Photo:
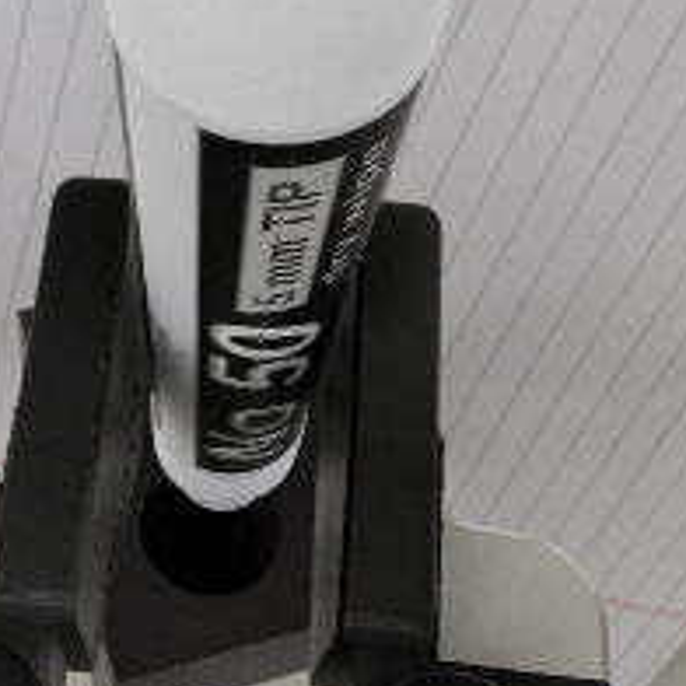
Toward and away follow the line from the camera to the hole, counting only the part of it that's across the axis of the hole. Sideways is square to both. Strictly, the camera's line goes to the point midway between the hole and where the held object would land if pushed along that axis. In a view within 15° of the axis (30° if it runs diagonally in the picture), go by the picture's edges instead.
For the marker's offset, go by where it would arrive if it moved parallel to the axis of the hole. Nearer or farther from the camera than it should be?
farther
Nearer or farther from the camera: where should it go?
nearer
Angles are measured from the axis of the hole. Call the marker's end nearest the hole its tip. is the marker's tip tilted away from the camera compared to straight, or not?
yes
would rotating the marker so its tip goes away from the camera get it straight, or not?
no
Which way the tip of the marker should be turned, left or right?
It should be turned to the left.
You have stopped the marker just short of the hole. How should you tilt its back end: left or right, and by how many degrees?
Right, 3.9°
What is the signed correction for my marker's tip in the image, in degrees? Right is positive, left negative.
-3.9°
